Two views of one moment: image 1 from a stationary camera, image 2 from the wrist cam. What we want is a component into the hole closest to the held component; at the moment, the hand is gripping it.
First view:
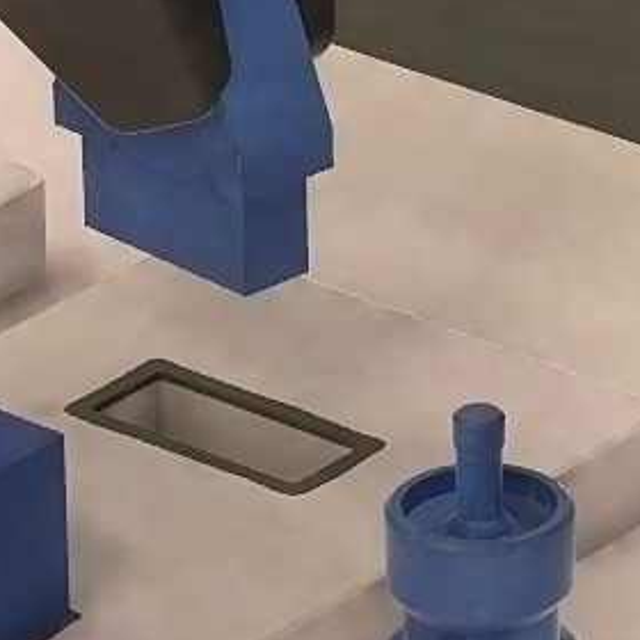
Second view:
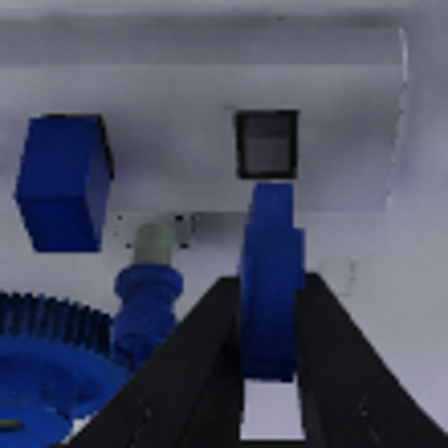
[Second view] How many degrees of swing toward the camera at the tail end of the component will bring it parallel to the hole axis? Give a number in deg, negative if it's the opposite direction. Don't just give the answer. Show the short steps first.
If it were straight, the component would be seen about 62° from end-on
It's seen about 61° from end-on
Its tail end leans 62 - 61 = 1° toward the camera, so its leading end points away from the camera
=> -1

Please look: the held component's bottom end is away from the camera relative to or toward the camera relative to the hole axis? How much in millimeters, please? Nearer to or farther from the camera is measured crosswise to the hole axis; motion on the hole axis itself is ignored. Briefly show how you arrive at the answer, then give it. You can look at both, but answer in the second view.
The second view: leading end at (267, 210), hole at (267, 147)
The first view: leading end at (196, 248), hole at (226, 426)
Let g be the gap along the axis, d the offset away from the second view's camera, and s the offset to the right in the second view
s ≈ 0.1 mm
In the second view it looks 10.7 mm out along the axis: 0.85 g + 0.52 d = 10.7
In the first view it looks 13.7 mm out along the axis: 0.89 g - 0.3 d + 0.34 s = 13.7
Solving: g = 14.4 mm, d = -2.9 mm
=> toward, 2.9 mm

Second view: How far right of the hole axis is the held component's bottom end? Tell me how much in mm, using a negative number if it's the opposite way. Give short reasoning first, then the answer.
Leading end at (267, 210), hole at (267, 147)
Gap along the axis ≈ 14.3 mm
Pushed straight in, it lands at (267, 138)
Its miss has a component of 0.6 px right
Scale that way ≈ 5.31 px/mm
Offset = 0.6 / 5.31 = 0.1 mm
=> 0.1

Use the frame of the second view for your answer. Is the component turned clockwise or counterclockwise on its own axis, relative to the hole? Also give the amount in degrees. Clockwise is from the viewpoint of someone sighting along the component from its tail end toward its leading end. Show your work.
Across its leading end, its midline runs from (249, 209) to (285, 211)
Matched to the hole, that would run from (248, 211) to (286, 210)
So it's rolled about 8° clockwise
=> clockwise, 8 deg

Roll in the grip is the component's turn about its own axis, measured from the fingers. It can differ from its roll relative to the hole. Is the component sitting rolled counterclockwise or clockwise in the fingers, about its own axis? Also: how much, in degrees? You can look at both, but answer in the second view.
clockwise, 11 deg
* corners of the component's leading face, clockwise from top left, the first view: (83, 225), (147, 200), (309, 272), (246, 298)
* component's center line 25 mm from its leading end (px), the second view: (267, 360)
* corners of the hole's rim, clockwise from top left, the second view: (243, 116), (290, 115), (289, 176), (245, 176)
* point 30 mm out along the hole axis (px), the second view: (266, 308)
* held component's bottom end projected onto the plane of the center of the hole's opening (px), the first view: (199, 415)

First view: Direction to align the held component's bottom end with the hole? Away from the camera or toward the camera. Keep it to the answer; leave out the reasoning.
toward

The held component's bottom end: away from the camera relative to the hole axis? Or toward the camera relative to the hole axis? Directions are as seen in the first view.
away
